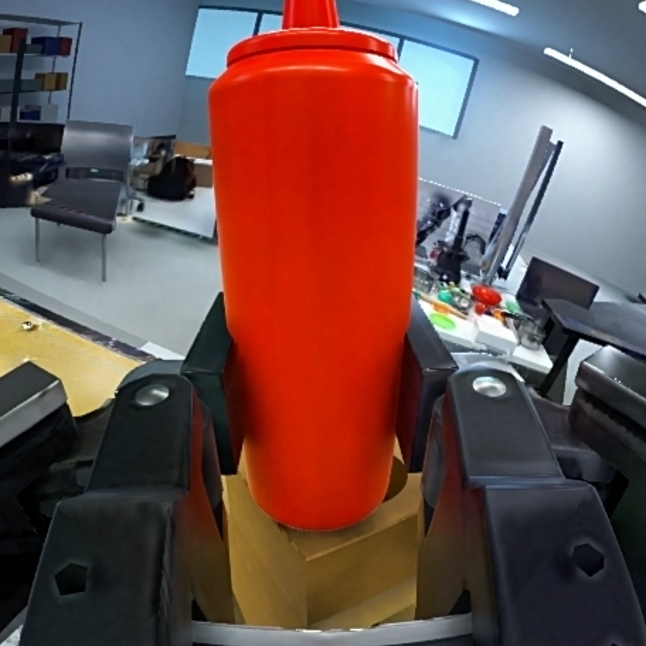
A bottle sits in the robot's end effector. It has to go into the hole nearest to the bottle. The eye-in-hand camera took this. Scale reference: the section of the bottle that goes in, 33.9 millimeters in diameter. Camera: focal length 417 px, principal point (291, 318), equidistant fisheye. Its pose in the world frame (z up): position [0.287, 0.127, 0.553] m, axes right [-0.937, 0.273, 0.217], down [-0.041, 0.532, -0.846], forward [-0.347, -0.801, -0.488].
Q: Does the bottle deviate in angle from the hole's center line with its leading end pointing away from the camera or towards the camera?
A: Away
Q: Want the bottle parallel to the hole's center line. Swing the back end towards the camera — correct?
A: No
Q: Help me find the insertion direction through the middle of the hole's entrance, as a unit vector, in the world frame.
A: [-0.14, 0.38, -0.91]
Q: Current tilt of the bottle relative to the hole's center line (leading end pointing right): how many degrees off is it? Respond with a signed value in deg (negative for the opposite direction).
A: -1
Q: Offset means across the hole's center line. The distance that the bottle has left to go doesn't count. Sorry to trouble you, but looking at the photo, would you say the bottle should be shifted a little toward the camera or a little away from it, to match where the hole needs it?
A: away
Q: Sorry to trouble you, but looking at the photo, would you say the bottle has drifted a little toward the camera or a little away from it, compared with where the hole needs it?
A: toward
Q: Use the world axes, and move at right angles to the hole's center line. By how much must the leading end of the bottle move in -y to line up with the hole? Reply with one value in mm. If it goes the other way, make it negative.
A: 12.5
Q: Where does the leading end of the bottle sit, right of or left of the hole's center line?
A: Left
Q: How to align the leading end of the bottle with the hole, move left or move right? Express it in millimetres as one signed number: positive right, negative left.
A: 7.3
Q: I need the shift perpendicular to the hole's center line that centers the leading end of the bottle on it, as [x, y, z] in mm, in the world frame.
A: [-13.9, -12.5, -3.1]
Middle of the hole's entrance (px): (346, 472)
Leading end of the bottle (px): (318, 481)
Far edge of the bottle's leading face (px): (320, 438)
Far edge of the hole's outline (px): (345, 444)
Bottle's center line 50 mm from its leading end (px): (317, 283)
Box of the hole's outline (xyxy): [285, 444, 407, 509]
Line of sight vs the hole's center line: 58°
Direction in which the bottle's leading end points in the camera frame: [0.03, 0.92, 0.40]
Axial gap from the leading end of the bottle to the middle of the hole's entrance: 8.5 mm
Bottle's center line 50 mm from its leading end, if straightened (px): (313, 272)
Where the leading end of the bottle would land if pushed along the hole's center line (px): (318, 508)
